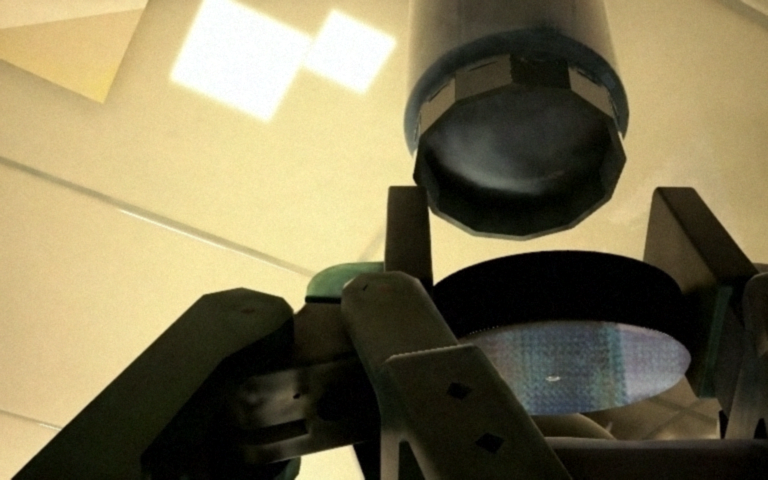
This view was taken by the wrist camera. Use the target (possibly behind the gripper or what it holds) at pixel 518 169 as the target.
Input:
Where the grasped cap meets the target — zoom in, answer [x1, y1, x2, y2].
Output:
[270, 20, 730, 480]
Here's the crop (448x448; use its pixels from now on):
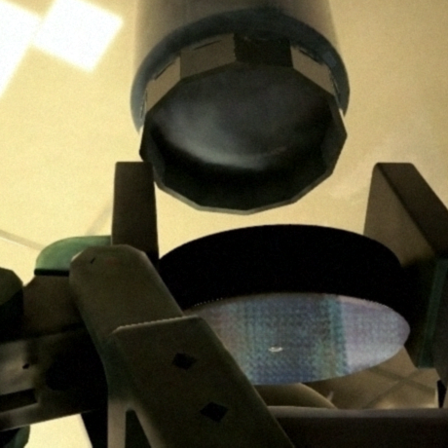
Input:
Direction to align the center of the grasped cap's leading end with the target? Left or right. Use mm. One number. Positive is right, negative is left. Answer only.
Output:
-2.9
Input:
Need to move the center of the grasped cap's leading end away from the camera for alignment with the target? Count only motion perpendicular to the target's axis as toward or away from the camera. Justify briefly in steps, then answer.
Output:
Leading end at [270, 281], target at [241, 145]
Gap along the axis ≈ 23.7 mm
Pushed straight on, it lands at [260, 186]
Its miss has a component of 43.2 px away from the camera
Scale that way ≈ 3.8 px/mm
Offset = 43.2 / 3.8 = 11.4 mm
Answer: no
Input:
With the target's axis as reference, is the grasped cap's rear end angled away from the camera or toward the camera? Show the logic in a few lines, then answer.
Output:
Leading end at [270, 281]
10 mm back along its center line: [274, 334]
If it were straight, that would be at [275, 327]
The difference has a component of 9.1 px away from the camera
At about 3.47 px/mm, that's 9.1 / 3.47 = 2.6 mm
Its rear end leans asin(2.6 / 10) = 15° that way, so its leading end points toward the camera
Answer: away
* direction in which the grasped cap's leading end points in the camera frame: [0.02, -0.88, 0.47]
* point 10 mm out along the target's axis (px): [244, 182]
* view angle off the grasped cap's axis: 66°
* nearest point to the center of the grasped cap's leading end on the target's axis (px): [249, 239]
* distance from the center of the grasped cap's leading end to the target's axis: 11.7 mm
